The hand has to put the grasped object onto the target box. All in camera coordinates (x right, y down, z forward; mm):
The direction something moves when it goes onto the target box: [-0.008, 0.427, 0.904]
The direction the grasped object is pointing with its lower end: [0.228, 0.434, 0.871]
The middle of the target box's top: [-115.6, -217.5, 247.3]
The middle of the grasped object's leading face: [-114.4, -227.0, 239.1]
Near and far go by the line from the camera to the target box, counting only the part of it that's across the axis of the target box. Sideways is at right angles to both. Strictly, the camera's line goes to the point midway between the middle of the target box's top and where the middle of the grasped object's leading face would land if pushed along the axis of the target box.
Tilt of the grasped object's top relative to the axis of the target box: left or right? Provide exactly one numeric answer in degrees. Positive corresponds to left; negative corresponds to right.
+12

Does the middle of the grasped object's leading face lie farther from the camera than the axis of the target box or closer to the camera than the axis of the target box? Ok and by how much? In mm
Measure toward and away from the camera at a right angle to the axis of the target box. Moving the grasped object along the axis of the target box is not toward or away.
Farther, 4.4 mm

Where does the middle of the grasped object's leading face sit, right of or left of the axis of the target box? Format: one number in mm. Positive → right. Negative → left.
+2.8

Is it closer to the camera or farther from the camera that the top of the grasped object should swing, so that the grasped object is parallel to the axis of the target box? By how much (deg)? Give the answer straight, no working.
Closer, 6 deg
